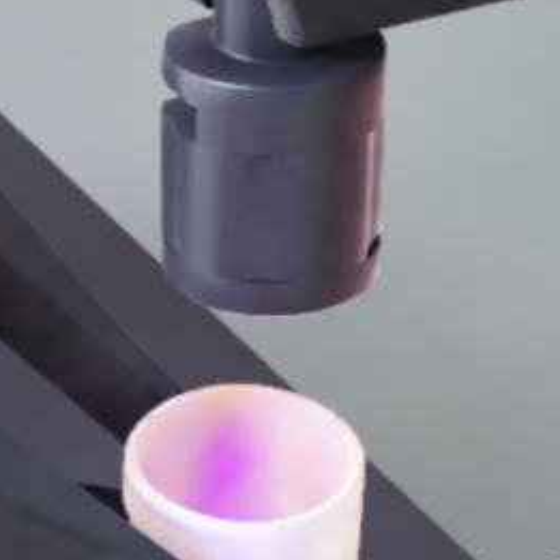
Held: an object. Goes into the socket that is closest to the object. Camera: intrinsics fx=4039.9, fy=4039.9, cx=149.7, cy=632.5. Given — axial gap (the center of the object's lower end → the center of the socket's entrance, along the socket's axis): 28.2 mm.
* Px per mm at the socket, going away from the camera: 4.7
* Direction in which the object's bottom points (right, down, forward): [0.00, 0.85, 0.53]
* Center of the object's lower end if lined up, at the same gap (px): (254, 274)

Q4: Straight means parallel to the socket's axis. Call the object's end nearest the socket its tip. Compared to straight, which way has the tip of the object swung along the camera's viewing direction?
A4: Toward the camera

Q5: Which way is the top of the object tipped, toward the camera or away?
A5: away
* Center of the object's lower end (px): (270, 270)
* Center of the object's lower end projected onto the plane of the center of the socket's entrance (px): (260, 449)

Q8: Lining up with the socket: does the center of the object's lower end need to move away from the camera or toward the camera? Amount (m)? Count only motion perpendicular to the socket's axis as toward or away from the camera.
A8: 0.0012 m toward

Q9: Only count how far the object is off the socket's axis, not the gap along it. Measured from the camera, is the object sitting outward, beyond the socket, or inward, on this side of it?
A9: Outward
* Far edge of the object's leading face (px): (273, 221)
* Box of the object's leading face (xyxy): [162, 221, 379, 320]
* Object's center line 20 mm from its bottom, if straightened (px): (277, 135)
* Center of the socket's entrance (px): (245, 454)
